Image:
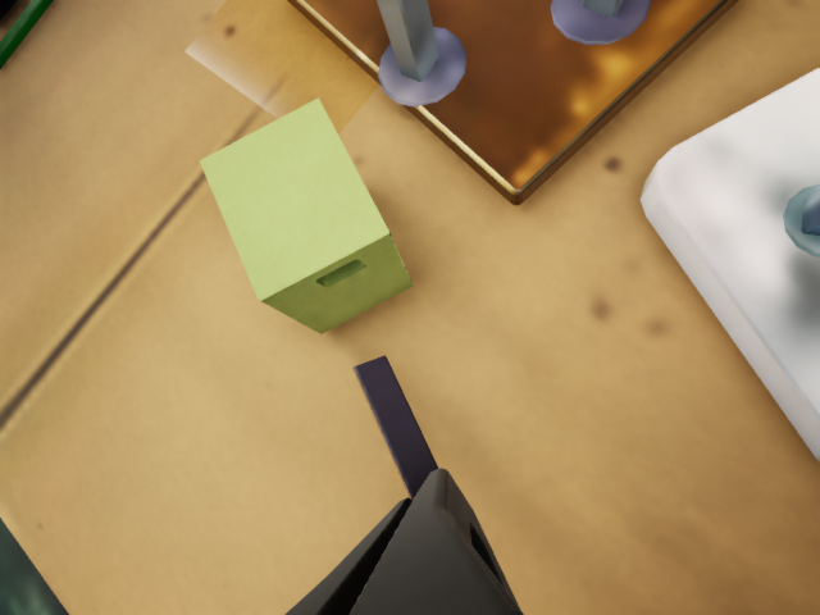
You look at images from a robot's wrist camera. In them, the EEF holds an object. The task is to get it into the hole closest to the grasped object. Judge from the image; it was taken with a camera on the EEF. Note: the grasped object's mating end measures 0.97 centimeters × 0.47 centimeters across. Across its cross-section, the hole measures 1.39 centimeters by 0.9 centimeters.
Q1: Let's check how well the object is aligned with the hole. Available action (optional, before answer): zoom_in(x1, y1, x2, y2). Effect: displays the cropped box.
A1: zoom_in(130, 160, 480, 510)
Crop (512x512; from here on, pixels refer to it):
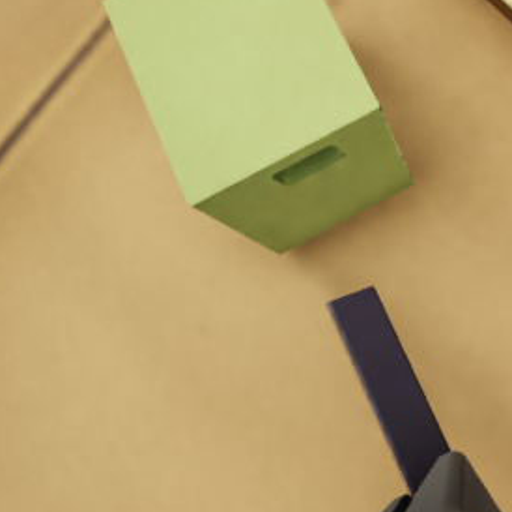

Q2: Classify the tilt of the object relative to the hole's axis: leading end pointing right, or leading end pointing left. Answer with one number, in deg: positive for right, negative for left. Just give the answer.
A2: 1

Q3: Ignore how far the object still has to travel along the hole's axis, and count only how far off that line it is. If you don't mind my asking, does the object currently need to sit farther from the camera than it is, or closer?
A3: farther

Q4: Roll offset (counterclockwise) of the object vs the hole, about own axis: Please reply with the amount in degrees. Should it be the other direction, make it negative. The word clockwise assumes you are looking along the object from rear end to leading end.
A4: -26

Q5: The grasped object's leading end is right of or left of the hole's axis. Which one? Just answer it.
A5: Left

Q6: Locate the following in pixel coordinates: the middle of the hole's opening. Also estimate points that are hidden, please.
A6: (309, 166)

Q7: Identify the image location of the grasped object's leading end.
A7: (349, 293)

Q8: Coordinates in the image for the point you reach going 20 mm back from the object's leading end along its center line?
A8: (396, 399)

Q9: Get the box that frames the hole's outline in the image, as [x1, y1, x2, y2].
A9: [271, 145, 345, 186]

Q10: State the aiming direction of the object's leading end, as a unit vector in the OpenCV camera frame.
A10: [-0.43, -0.86, 0.28]

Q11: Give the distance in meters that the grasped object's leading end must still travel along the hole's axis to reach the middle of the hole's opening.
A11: 0.026 m

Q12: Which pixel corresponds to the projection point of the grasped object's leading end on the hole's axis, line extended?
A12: (367, 287)

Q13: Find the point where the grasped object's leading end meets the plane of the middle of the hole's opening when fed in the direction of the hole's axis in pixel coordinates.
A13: (289, 168)

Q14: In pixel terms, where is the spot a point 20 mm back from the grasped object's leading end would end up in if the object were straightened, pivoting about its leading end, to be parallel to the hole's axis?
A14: (398, 398)
